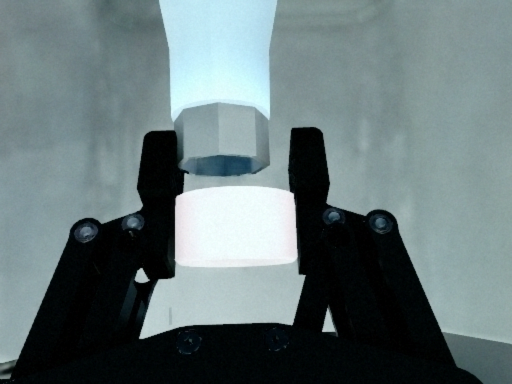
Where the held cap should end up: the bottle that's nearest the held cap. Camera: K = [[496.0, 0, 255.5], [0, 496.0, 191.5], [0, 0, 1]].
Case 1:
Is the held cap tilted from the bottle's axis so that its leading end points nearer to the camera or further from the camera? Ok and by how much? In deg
0°

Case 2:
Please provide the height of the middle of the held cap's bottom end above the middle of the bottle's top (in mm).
9.1 mm

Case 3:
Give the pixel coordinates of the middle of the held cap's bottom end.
(235, 199)

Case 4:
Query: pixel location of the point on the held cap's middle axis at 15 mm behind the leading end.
(236, 259)

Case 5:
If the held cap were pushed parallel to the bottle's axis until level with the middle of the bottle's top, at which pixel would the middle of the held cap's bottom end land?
(234, 164)

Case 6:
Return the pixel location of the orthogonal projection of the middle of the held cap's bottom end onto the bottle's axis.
(223, 201)

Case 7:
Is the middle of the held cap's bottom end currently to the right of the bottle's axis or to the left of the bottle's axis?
right

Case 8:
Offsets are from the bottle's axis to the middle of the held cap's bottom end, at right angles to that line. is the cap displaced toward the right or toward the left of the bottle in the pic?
toward the right

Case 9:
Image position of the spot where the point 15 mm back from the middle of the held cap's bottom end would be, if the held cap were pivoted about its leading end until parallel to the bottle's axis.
(237, 259)

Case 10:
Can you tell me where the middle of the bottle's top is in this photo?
(222, 166)

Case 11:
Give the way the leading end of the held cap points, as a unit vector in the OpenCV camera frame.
[-0.03, -0.98, 0.21]
